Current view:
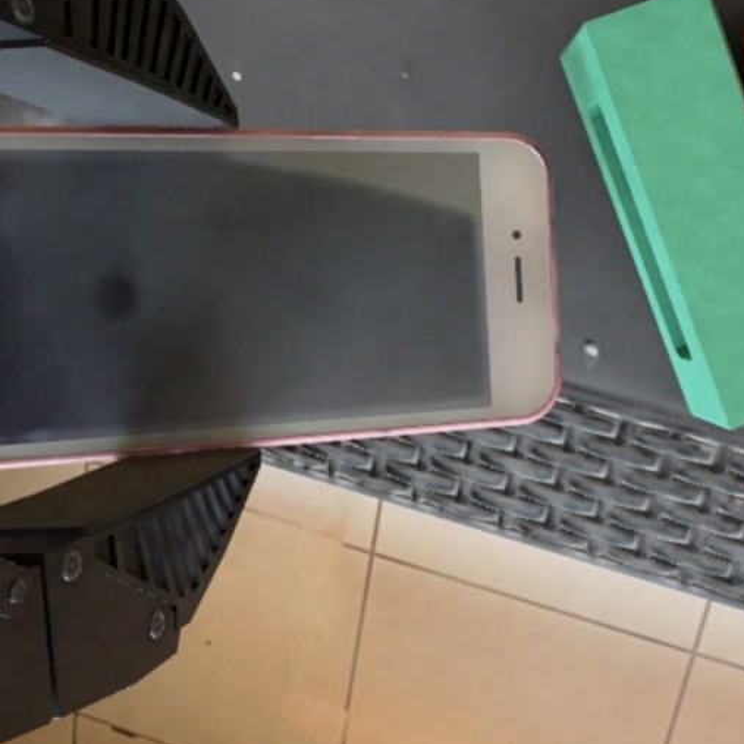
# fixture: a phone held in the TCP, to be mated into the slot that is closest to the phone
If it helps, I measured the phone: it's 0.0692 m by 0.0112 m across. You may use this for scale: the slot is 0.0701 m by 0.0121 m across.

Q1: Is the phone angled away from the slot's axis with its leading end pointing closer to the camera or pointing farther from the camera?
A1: farther
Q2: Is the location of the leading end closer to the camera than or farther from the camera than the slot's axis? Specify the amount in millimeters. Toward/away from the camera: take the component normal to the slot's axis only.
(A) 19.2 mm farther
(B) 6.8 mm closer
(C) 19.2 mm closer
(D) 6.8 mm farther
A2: B
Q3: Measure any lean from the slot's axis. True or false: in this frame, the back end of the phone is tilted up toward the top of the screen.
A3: True
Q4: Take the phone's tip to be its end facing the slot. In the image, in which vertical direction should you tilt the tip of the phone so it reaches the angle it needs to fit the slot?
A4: Up
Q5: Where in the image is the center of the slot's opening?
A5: (639, 234)
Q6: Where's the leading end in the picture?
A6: (553, 279)
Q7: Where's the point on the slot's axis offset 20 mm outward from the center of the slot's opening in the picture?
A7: (568, 262)
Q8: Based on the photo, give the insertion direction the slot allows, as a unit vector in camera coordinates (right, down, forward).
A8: [0.91, -0.38, 0.16]
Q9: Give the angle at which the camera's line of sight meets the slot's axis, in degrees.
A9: 73°
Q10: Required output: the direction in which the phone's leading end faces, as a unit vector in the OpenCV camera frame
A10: [0.96, -0.06, 0.29]
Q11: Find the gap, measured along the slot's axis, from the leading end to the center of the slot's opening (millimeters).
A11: 26.4 mm
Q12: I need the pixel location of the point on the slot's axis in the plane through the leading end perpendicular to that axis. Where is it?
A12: (545, 271)
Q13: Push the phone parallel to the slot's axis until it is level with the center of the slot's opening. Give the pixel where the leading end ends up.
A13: (650, 240)
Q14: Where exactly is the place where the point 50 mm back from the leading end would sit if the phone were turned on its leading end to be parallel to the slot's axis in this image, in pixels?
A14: (359, 356)
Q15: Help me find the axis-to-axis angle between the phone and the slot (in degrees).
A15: 20°
